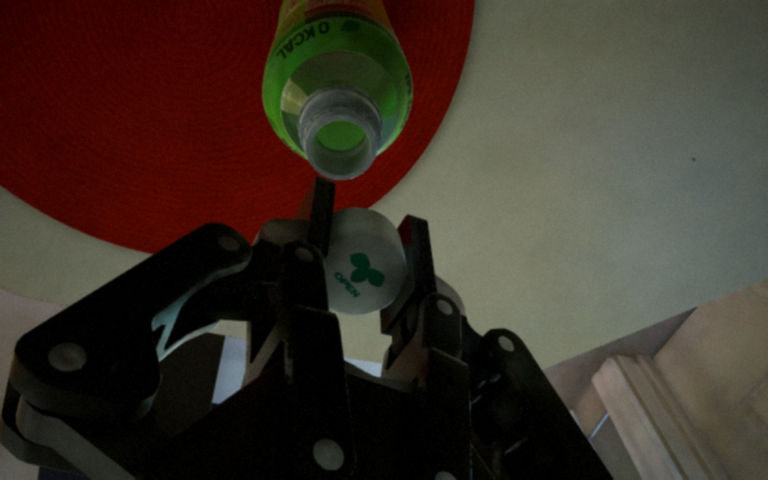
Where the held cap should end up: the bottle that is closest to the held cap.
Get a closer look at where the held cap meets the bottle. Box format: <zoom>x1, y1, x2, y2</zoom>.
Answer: <zoom>190, 70, 480, 360</zoom>
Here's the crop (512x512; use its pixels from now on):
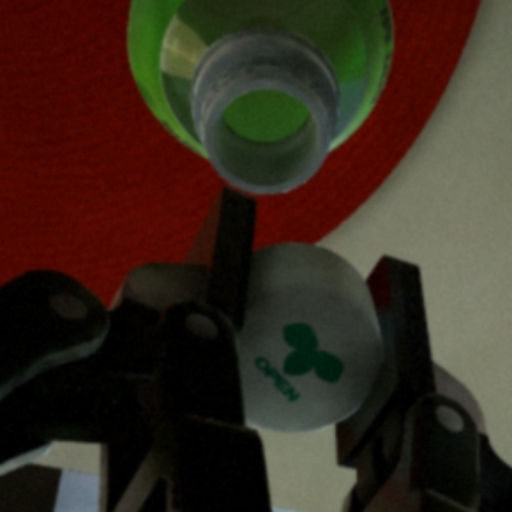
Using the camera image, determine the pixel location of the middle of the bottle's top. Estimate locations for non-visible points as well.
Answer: [267, 138]
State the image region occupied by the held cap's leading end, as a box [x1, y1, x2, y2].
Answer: [207, 239, 372, 383]
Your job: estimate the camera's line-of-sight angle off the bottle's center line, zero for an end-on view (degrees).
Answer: 23
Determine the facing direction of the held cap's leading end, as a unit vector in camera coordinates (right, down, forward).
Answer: [-0.10, -0.48, 0.87]
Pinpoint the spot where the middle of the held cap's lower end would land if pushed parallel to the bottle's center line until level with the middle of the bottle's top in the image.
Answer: [282, 218]
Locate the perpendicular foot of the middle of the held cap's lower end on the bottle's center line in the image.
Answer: [272, 225]
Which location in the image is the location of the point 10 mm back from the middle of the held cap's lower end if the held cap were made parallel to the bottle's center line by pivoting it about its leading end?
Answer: [293, 345]
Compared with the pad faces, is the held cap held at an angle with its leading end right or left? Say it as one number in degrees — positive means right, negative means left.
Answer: 0
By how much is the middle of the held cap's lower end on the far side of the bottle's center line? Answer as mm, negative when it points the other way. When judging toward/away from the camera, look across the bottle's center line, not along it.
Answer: 18.3
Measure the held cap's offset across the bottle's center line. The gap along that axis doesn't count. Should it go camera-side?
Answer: Yes.
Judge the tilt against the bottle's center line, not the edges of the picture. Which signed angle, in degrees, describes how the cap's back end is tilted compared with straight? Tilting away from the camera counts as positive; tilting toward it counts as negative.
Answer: -3°
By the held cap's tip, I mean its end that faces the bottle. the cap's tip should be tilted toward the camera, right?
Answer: yes
